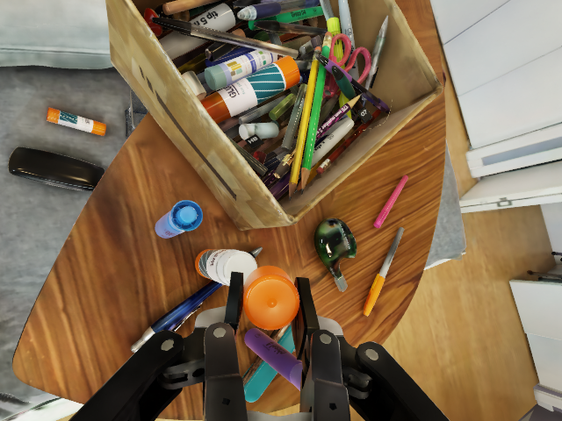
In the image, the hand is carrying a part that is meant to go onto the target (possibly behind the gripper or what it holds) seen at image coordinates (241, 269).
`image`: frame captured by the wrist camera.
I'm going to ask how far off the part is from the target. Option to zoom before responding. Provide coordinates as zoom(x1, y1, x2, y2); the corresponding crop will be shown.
zoom(170, 200, 300, 330)
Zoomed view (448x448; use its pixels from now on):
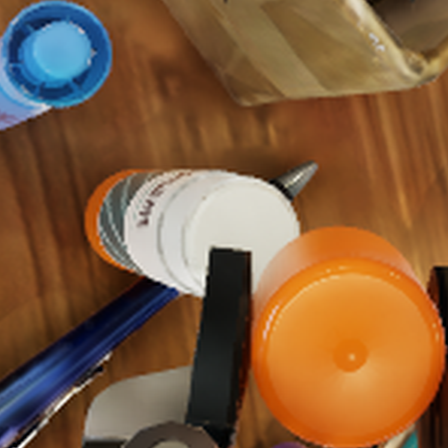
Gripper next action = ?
Swing the part's rear end 12 degrees up in the image and 16 degrees away from the camera, pivoting on its leading end. Move the part 7.5 mm up in the image and 5.2 mm toward the camera. Then slide it straight on.
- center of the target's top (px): [245, 240]
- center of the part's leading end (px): [337, 309]
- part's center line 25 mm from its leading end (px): [355, 356]
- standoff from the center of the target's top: 37.4 mm
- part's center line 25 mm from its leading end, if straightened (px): [409, 331]
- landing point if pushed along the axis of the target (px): [259, 285]
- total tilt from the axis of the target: 20 degrees
